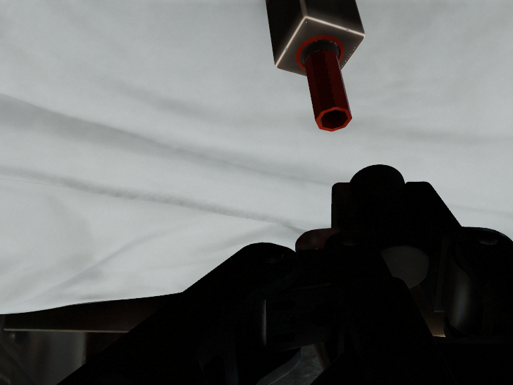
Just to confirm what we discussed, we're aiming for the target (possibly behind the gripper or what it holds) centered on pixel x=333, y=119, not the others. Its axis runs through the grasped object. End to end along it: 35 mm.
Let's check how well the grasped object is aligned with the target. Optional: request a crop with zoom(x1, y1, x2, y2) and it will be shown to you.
zoom(180, 85, 480, 385)
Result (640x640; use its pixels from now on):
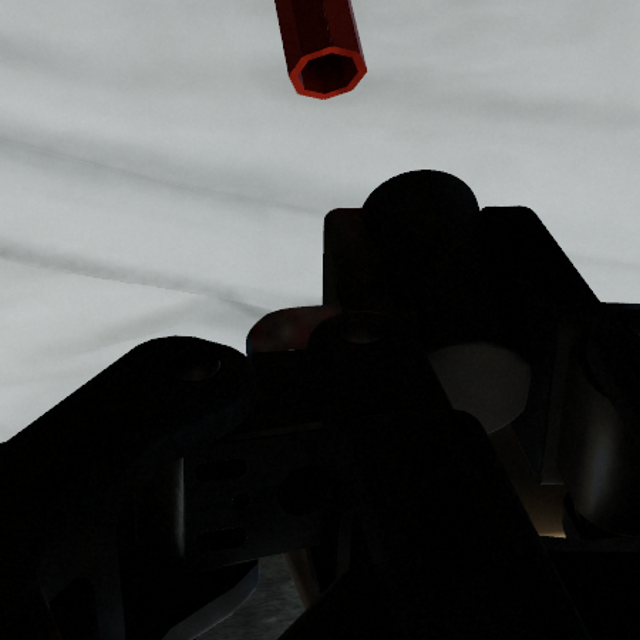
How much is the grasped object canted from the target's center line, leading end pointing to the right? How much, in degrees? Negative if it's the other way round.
0.1
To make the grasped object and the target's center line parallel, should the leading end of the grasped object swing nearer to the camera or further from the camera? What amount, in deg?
18.3 deg nearer
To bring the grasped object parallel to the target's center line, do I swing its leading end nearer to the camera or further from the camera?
Nearer
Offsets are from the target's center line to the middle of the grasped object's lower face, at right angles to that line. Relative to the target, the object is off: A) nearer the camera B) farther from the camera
A
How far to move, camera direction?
3.1 mm away from the camera.
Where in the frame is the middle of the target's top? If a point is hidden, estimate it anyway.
(327,73)
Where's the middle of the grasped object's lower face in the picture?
(418,216)
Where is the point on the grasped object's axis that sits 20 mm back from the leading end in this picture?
(442,310)
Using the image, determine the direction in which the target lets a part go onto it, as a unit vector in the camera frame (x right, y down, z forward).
[-0.08, -0.82, 0.56]
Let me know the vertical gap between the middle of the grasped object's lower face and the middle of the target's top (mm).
32.5
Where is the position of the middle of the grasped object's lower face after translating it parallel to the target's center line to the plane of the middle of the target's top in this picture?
(376,48)
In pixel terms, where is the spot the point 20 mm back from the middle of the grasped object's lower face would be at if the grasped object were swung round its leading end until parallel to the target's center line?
(448,339)
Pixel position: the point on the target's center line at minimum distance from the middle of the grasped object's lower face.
(363,241)
